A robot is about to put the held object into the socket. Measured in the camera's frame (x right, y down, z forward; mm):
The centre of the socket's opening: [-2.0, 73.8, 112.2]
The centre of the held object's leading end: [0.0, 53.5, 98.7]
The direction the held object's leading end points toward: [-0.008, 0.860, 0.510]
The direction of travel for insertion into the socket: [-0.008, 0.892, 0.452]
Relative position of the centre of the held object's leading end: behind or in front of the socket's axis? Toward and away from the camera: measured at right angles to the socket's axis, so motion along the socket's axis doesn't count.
in front
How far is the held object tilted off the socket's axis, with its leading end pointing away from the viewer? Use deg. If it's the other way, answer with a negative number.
+4
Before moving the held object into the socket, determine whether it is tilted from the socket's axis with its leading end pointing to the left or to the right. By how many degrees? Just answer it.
0°
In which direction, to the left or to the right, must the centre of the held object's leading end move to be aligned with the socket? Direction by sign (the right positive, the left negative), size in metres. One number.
-0.002
